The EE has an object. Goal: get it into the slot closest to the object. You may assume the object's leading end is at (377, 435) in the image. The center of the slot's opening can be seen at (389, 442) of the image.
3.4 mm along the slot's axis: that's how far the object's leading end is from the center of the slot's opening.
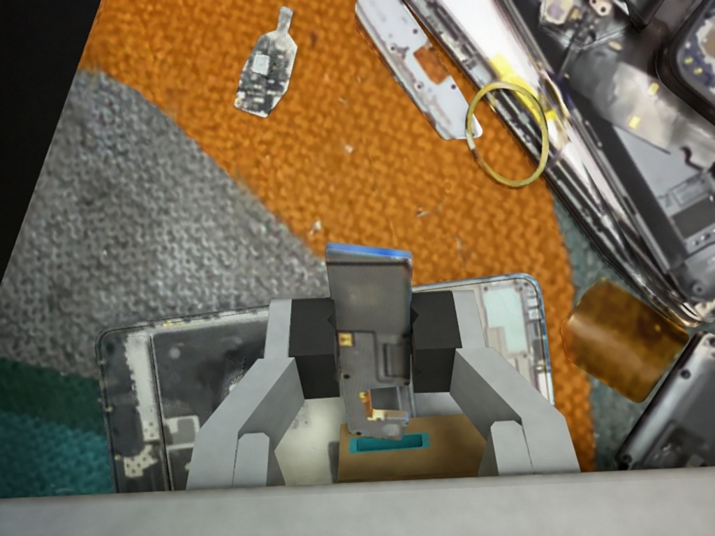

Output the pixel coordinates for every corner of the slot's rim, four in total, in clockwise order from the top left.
(356, 439), (421, 434), (422, 446), (356, 451)
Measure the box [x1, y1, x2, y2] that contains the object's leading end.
[351, 430, 403, 441]
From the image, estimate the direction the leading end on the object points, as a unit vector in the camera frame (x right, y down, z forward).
[0.04, 0.77, 0.63]
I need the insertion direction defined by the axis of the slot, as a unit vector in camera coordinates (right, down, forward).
[0.14, 0.82, 0.56]
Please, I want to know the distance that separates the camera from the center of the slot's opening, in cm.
17.0 cm
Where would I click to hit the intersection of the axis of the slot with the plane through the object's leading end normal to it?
(387, 435)
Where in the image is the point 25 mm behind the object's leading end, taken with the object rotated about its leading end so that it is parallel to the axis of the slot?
(365, 371)
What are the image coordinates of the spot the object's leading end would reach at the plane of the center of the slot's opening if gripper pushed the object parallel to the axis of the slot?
(378, 443)
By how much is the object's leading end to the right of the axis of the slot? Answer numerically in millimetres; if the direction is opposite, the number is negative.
-3
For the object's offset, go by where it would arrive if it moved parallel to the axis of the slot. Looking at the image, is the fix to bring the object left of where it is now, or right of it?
The fix is to bring it right.
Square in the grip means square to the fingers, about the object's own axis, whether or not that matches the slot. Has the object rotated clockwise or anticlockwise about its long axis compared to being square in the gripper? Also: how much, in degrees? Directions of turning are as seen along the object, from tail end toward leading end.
7 degrees clockwise
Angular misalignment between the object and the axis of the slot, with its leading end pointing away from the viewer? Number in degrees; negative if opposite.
6
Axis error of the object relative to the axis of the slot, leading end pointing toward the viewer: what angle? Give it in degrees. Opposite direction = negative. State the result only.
-6
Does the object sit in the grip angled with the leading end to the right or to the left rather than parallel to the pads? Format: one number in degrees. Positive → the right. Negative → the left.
-1
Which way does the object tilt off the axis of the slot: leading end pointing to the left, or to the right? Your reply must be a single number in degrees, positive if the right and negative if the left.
-5
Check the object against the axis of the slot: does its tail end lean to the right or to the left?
right
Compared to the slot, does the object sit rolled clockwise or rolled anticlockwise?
clockwise
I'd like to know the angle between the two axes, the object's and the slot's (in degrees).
8
